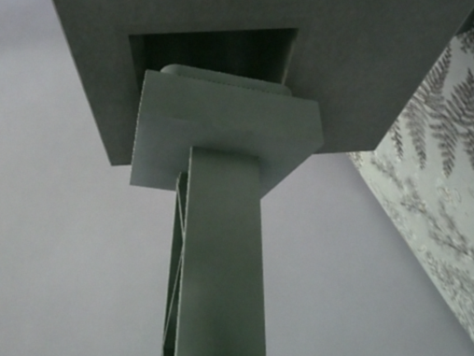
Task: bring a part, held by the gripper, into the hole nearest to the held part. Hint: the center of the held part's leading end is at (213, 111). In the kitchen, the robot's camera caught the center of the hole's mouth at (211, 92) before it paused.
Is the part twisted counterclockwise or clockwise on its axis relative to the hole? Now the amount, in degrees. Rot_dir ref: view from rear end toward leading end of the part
clockwise, 12 deg

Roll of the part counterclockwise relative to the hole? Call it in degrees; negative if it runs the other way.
-12

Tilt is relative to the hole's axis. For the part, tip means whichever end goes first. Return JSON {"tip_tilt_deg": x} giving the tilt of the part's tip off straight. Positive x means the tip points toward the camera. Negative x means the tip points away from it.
{"tip_tilt_deg": 7}

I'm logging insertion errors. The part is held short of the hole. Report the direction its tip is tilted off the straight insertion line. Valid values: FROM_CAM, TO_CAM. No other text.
TO_CAM

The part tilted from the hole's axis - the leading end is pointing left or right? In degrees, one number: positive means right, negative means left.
8

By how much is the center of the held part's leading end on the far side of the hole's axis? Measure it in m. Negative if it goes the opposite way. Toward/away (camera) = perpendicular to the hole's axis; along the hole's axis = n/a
0.0000
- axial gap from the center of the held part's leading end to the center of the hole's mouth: 0.0058 m

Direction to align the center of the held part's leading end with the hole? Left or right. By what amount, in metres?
right, 0.0001 m

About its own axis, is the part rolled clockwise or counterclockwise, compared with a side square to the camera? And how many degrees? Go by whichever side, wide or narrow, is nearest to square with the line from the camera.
clockwise, 14 deg
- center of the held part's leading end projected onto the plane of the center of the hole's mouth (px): (211, 92)
